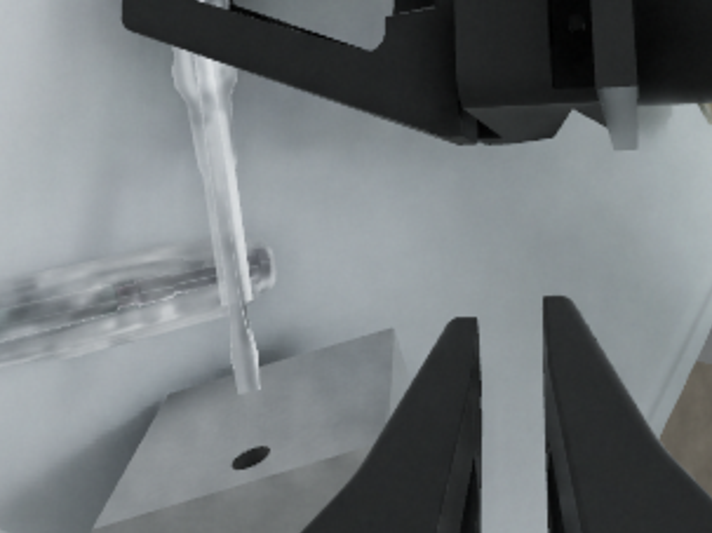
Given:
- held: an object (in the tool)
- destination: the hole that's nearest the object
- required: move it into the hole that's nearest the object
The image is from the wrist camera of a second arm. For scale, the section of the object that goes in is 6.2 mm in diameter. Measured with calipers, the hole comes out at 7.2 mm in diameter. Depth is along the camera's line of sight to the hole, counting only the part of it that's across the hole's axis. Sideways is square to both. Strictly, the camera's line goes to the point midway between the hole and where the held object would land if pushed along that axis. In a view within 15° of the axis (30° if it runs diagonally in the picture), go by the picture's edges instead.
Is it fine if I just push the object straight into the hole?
Not yet. Swing the object's tail end 10° to the left and 17° toward the viewer, pivoting on its leading end. Shift the object 3.4 mm to the left and 5.6 mm toward the viewer. Then guide it straight in.
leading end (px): x=249, y=391
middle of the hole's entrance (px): x=250, y=457
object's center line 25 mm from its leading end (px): x=231, y=260
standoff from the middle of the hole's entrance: 9.7 mm
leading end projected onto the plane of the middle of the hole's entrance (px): x=264, y=438
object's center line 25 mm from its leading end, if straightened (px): x=210, y=270
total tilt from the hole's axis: 20°
